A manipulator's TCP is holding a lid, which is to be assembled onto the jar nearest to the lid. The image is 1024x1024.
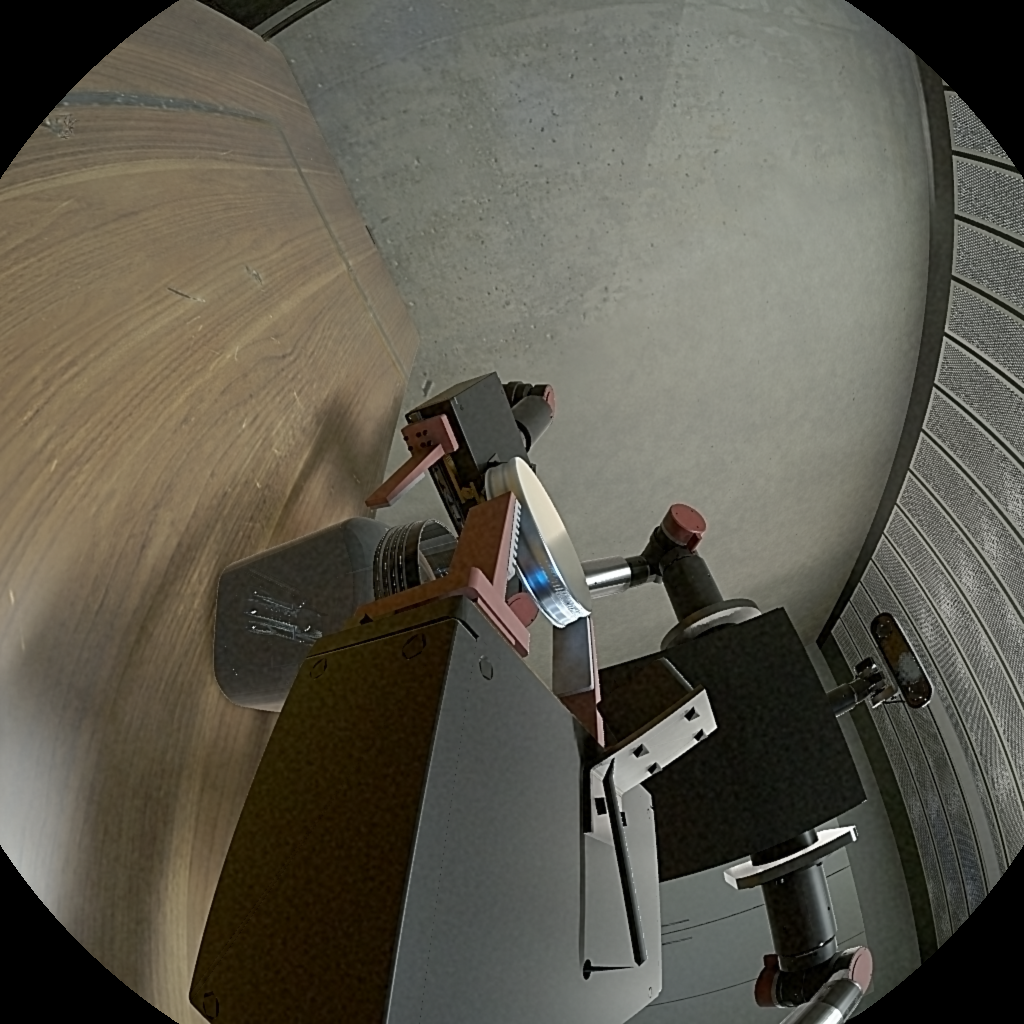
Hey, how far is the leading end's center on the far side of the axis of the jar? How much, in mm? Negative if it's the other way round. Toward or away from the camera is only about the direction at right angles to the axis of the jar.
9.8
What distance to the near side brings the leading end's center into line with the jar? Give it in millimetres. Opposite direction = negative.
9.8
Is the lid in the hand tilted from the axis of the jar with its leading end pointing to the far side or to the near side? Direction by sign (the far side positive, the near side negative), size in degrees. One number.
5
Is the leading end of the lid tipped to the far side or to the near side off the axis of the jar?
Far side
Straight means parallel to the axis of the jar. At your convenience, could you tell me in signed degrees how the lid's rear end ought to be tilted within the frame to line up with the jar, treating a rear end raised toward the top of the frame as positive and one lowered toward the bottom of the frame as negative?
-8°
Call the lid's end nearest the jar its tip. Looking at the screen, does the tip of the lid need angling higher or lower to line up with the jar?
Higher
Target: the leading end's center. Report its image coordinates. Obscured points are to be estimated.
(527, 548)
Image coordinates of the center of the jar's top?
(456, 594)
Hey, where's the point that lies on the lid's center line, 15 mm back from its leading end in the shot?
(555, 535)
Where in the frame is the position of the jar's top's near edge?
(425, 605)
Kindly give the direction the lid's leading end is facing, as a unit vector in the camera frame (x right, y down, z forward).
[-0.88, 0.43, 0.21]
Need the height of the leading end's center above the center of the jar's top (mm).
37.9 mm
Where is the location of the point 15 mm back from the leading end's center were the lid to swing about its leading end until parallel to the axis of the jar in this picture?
(557, 539)
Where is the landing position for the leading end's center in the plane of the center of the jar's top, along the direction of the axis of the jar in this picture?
(455, 569)
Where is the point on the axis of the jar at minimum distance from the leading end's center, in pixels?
(531, 572)
